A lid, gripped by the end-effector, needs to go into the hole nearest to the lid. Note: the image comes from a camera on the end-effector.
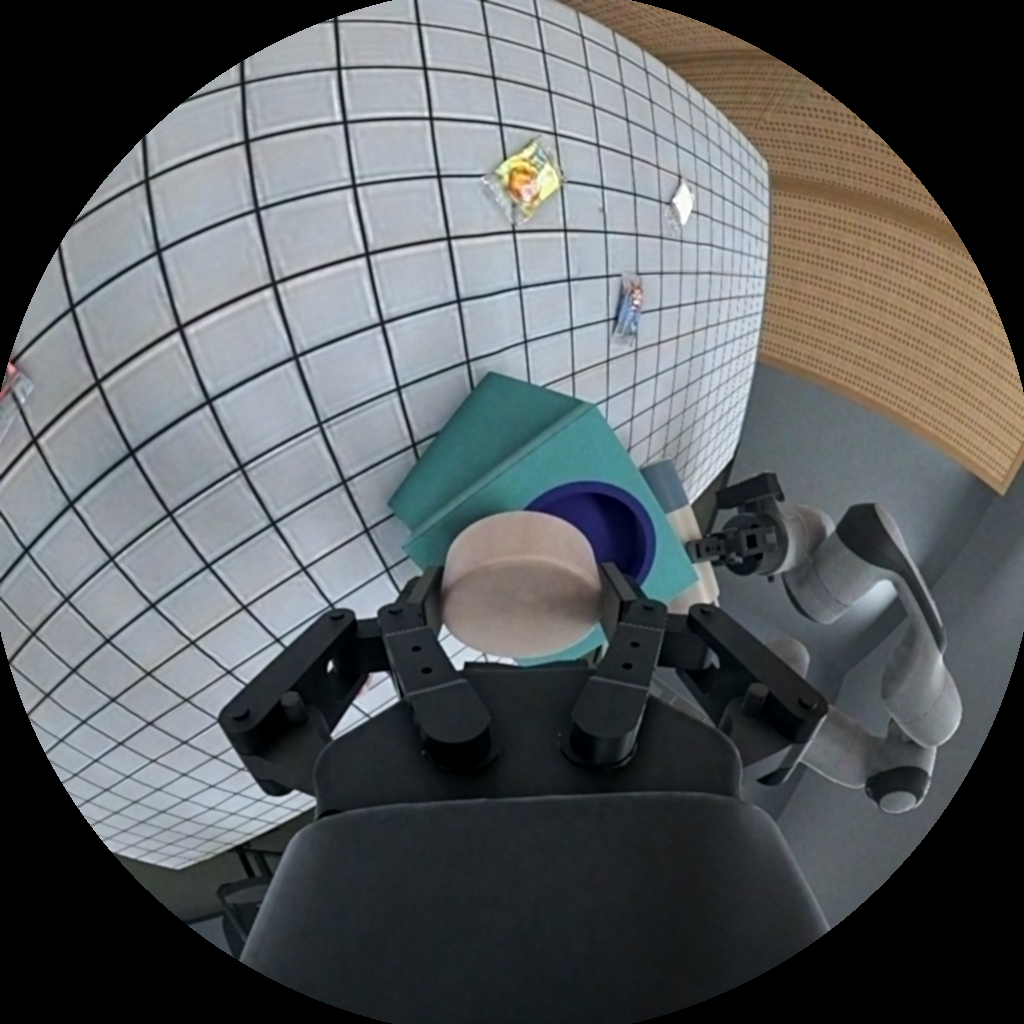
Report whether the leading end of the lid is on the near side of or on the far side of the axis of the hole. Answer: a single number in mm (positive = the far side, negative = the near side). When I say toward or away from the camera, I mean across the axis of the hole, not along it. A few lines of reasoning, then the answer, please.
Leading end at (520, 570), hole at (582, 556)
Gap along the axis ≈ 21.0 mm
Pushed straight in, it lands at (519, 548)
Its miss has a component of 23.3 px to the near side
Scale that way ≈ 1.81 px/mm
Offset = 23.3 / 1.81 = 12.9 mm
Answer: -12.9
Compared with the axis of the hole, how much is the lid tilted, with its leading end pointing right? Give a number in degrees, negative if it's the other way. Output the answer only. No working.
4
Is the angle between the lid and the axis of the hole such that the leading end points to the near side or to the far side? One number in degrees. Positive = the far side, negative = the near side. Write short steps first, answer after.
If it were straight, the lid would be seen about 30° from end-on
It's seen about 46° from end-on
Its rear end leans 46 - 30 = 16° to the far side, so its leading end points to the near side
Answer: -16
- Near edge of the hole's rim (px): (569, 494)
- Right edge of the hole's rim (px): (646, 539)
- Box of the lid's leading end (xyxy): [446, 510, 593, 614]
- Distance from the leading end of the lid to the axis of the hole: 32.1 mm
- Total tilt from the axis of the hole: 16°
